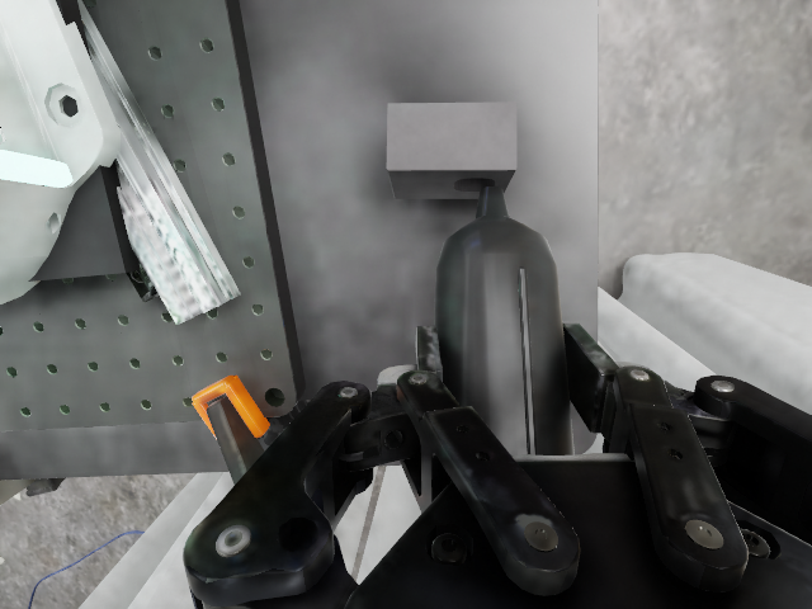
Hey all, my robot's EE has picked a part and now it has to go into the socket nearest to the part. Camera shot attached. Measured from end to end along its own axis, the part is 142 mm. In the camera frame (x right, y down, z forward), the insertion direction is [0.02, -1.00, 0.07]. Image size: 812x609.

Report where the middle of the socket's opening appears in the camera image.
(474, 185)
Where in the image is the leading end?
(490, 192)
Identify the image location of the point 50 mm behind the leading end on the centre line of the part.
(494, 308)
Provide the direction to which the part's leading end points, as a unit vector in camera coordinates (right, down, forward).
[0.03, -0.96, 0.29]
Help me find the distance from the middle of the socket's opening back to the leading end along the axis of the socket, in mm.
4.0 mm
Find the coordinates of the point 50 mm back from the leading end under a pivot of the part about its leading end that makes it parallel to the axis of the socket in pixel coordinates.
(490, 313)
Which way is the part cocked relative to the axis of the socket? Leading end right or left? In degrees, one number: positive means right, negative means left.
-2
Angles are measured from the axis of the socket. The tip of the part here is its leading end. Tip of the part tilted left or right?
Left
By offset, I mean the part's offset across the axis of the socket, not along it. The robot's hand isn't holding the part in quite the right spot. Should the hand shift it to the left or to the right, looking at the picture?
It should shift it to the left.
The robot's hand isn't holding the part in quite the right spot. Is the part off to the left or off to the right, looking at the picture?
It's off to the right.
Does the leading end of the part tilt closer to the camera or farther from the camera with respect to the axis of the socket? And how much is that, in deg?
farther, 13°
